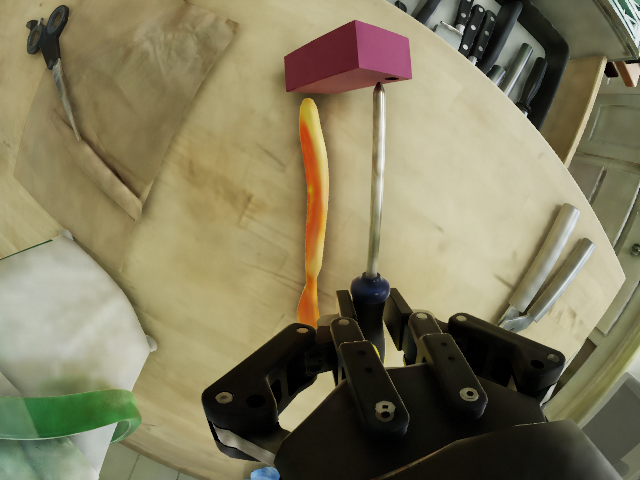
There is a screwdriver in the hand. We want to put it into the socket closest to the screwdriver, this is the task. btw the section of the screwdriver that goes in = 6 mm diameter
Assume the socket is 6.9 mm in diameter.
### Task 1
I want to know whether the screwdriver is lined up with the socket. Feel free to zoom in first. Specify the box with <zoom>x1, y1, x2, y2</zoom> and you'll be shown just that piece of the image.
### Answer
<zoom>320, 30, 420, 130</zoom>
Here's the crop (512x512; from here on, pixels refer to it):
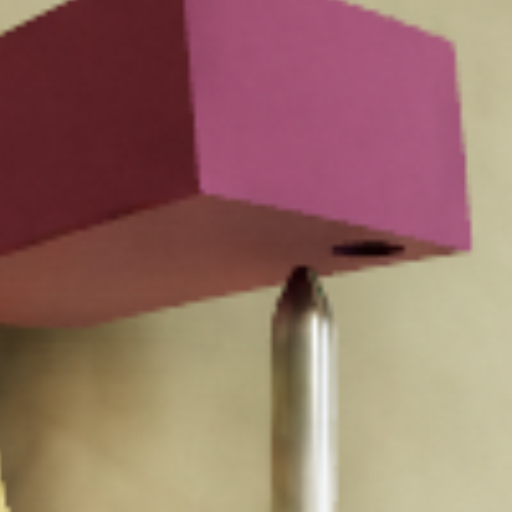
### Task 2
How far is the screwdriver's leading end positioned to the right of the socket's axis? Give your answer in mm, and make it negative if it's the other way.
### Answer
-6.0
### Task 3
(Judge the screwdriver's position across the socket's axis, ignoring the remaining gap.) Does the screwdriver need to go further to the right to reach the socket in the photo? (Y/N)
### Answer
Y
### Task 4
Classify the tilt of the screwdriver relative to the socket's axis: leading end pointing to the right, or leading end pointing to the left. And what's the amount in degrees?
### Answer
3° right
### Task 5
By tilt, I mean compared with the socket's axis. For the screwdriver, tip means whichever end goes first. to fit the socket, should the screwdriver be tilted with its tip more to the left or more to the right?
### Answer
left
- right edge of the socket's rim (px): (405,249)
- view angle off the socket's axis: 78°
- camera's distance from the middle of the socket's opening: 13.9 cm
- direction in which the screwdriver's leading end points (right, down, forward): [-0.01, -0.94, -0.35]
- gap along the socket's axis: 1.6 mm
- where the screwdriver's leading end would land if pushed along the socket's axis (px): (302,251)
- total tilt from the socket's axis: 3°
